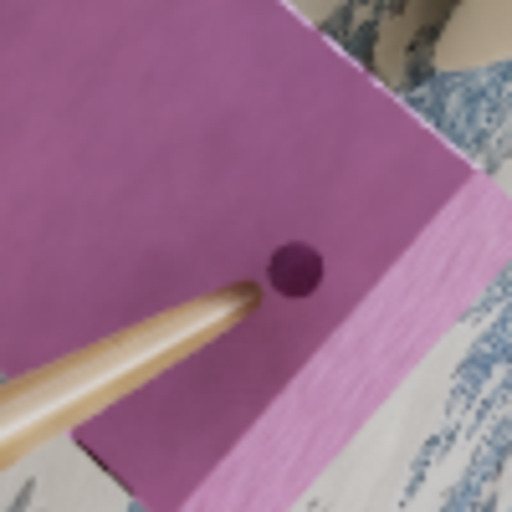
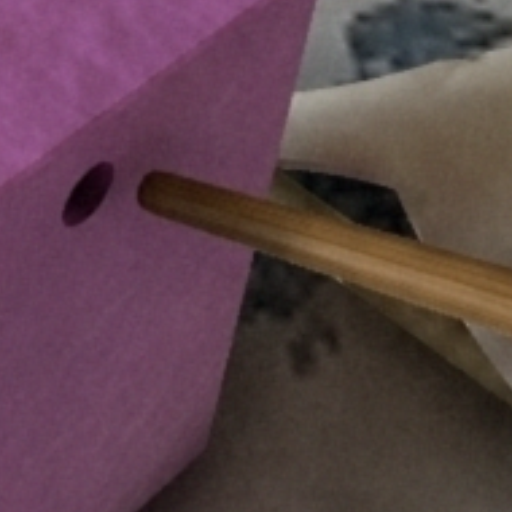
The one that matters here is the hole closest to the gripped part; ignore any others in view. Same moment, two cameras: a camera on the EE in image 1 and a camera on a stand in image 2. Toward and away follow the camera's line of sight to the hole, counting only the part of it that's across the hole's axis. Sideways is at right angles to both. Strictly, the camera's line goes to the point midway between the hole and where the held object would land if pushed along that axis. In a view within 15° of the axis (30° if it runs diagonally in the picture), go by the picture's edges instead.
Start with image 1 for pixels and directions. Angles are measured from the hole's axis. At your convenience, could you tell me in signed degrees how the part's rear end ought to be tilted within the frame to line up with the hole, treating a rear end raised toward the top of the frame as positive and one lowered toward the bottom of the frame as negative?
+15°

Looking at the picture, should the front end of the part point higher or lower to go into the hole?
lower

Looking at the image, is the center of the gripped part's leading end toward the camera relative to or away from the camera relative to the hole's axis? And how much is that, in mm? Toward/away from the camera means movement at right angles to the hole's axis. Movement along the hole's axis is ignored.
away, 2.1 mm
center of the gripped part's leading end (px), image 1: (250, 293)
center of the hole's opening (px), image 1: (295, 270)
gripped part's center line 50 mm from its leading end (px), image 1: (64, 393)
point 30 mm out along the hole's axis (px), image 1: (204, 213)
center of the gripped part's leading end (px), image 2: (143, 188)
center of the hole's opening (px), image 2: (88, 194)
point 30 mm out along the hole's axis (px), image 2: (456, 457)
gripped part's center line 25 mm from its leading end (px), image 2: (495, 296)
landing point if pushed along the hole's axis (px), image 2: (127, 176)
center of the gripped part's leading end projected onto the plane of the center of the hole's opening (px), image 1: (254, 296)

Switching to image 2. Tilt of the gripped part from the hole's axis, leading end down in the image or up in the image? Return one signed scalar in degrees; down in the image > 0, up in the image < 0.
17

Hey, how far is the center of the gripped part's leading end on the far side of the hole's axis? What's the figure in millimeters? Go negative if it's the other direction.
3.7
